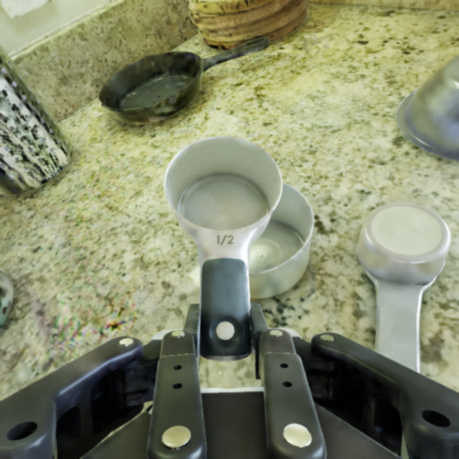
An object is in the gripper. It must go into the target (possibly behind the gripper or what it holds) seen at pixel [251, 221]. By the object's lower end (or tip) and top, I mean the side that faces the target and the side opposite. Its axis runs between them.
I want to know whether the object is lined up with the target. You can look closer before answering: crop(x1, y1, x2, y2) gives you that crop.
crop(100, 110, 350, 360)
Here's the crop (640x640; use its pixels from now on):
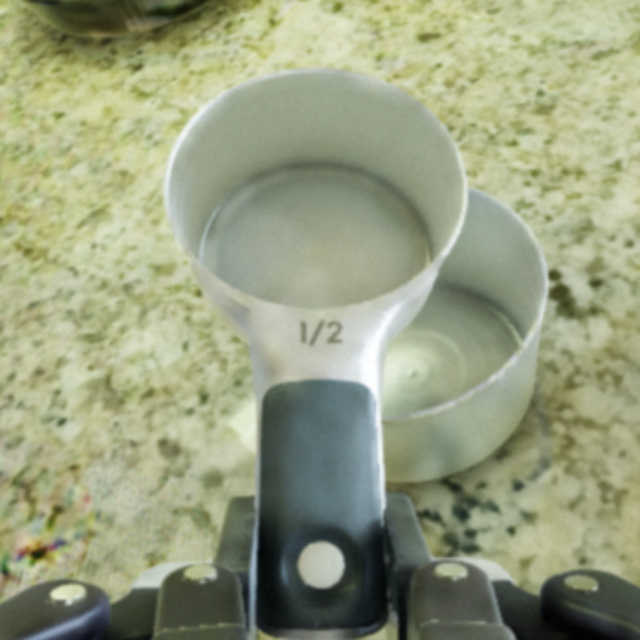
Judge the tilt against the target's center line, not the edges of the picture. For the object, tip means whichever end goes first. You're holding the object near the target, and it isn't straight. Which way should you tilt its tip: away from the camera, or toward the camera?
toward
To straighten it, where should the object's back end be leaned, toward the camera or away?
It should be leaned away from the camera.
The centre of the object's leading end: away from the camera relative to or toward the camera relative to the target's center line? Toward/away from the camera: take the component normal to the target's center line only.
away
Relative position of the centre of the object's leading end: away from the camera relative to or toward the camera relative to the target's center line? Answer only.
away
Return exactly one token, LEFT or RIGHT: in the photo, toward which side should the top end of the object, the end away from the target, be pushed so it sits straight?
LEFT
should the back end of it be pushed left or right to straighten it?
left
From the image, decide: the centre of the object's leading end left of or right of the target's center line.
left
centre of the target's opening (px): (387, 286)
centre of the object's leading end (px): (315, 256)
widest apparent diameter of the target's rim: 301 px
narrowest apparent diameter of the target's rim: 228 px
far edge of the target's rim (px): (353, 190)
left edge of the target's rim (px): (245, 332)
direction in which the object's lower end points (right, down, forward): [-0.02, 0.48, 0.88]
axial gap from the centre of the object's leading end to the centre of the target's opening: 11.9 mm
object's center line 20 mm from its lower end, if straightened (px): (296, 205)
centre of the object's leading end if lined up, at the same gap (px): (379, 258)
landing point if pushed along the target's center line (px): (325, 283)
